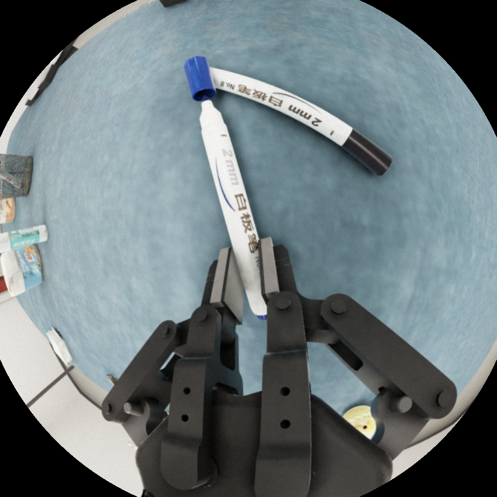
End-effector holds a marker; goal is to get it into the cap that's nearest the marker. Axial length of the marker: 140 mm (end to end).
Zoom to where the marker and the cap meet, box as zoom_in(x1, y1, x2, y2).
zoom_in(160, 70, 260, 170)
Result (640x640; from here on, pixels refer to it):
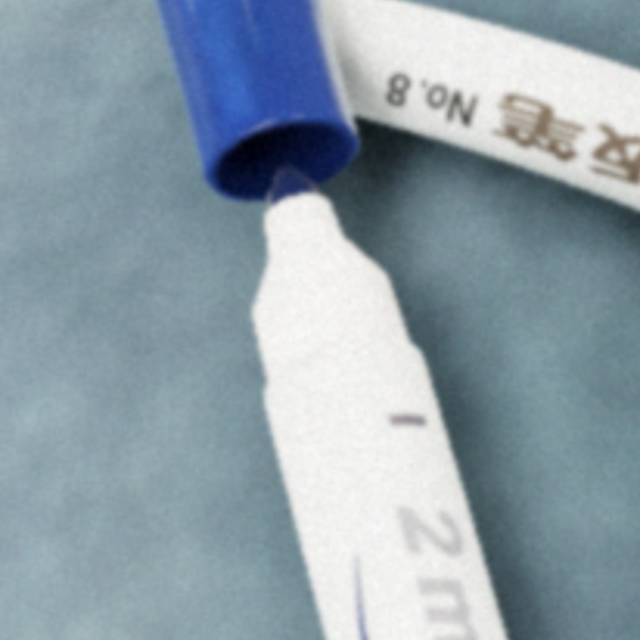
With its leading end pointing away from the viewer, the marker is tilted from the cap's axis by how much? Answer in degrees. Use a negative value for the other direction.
+6
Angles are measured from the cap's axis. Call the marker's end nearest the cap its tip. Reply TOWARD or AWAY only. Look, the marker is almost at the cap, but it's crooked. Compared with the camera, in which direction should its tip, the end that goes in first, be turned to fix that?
TOWARD
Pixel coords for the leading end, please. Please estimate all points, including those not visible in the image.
[285, 171]
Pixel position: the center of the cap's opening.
[282, 161]
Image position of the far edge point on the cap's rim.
[291, 193]
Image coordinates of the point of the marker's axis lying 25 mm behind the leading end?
[340, 368]
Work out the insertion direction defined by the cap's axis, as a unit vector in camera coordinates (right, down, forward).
[-0.26, -0.93, -0.27]
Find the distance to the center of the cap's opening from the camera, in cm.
12.7 cm
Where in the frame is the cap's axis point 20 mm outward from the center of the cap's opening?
[328, 327]
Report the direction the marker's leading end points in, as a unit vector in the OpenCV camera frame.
[-0.27, -0.95, -0.16]
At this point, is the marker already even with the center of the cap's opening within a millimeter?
yes
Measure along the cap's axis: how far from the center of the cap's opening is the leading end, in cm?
0.01 cm
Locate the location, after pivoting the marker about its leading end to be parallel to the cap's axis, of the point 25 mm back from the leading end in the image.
[343, 379]
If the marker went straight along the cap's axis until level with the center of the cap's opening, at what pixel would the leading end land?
[285, 170]
